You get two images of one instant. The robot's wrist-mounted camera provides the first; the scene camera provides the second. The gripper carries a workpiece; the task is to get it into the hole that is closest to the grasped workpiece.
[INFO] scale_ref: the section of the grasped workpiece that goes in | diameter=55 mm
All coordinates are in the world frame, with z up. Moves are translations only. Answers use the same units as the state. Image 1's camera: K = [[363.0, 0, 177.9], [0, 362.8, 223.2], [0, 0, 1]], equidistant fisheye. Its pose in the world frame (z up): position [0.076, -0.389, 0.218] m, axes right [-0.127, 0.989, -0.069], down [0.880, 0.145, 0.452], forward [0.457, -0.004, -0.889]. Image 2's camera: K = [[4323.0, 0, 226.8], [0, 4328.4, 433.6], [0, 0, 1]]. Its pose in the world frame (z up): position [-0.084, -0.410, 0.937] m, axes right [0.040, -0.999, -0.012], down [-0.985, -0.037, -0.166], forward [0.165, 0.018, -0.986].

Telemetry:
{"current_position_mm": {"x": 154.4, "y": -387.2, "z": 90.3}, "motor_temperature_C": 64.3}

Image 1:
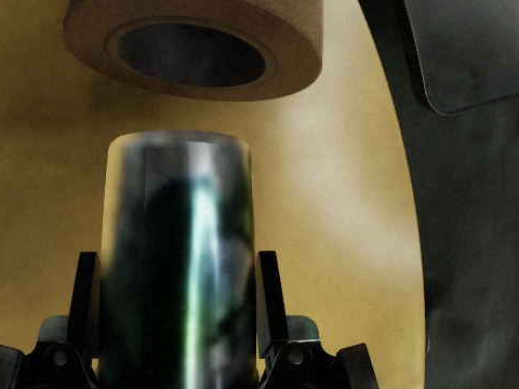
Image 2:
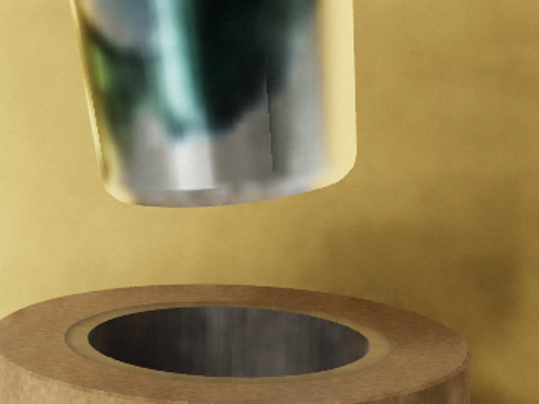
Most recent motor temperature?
64.3 C

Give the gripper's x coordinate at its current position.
154.4 mm

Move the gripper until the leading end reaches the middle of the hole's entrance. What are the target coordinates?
{"x": 125.6, "y": -387.8, "z": 77.0}
